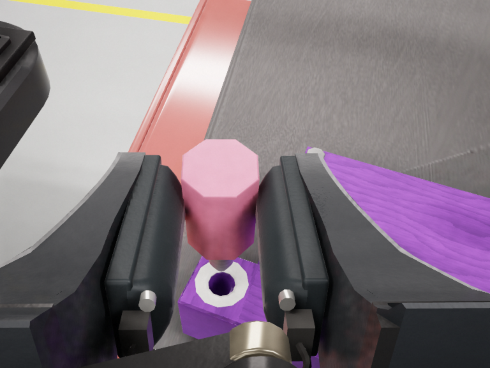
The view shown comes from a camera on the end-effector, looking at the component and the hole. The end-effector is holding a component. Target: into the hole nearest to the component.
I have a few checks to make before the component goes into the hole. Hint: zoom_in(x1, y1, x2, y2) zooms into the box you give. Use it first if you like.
zoom_in(140, 198, 310, 368)
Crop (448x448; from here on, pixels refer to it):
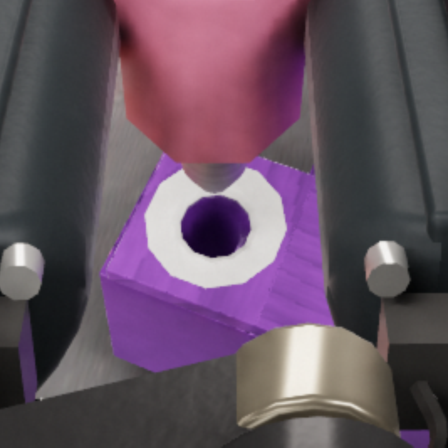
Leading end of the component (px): (214, 179)
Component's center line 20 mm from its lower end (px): (213, 90)
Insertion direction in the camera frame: [-0.03, 0.64, 0.77]
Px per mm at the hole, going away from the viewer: 6.6
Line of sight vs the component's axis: 29.1°
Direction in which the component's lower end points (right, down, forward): [-0.03, 0.63, 0.78]
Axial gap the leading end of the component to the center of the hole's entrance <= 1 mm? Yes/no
No
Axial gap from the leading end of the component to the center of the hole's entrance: 18 mm
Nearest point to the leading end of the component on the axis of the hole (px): (214, 151)
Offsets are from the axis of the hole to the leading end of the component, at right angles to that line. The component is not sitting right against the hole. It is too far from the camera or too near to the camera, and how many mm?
Too near to the camera, by 4 mm.
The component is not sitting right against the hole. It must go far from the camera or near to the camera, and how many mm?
Far from the camera, by 4 mm.
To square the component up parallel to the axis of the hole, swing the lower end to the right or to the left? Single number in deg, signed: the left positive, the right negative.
-0.2
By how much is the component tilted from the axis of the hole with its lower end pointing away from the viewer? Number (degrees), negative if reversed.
0.6
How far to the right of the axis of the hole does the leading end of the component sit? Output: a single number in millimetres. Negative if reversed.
0
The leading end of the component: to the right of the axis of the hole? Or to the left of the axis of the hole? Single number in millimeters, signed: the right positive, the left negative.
0
